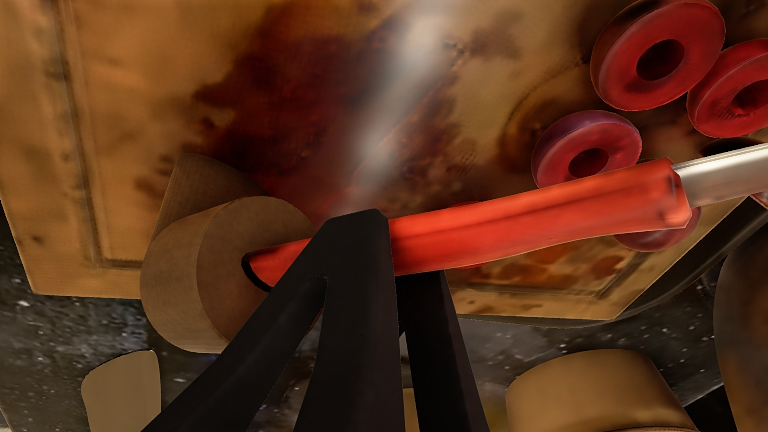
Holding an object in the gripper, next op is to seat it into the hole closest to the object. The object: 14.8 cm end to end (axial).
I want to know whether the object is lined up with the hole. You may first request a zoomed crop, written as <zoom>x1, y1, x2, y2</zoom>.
<zoom>130, 80, 480, 430</zoom>
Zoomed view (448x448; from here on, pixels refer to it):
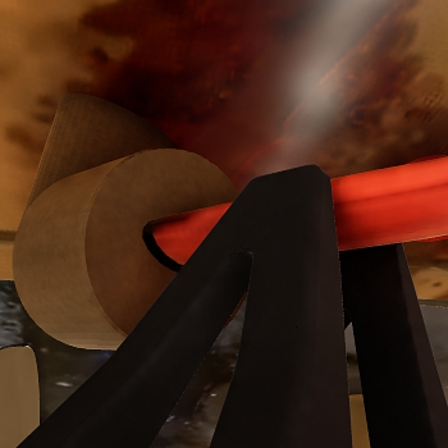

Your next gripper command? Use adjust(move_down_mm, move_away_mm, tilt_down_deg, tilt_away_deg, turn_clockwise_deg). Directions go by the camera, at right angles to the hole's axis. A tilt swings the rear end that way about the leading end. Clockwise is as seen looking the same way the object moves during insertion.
adjust(0.2, 0.1, 1, -3, 0)
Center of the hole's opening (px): [179, 246]
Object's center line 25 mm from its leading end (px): [273, 228]
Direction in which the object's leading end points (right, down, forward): [-0.77, 0.18, 0.61]
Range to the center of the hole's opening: 12.7 cm
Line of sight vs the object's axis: 38°

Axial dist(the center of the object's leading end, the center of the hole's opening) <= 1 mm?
Yes
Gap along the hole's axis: 1 mm
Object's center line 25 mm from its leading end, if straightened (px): [268, 231]
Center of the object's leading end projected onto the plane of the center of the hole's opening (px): [179, 245]
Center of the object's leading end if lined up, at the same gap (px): [181, 246]
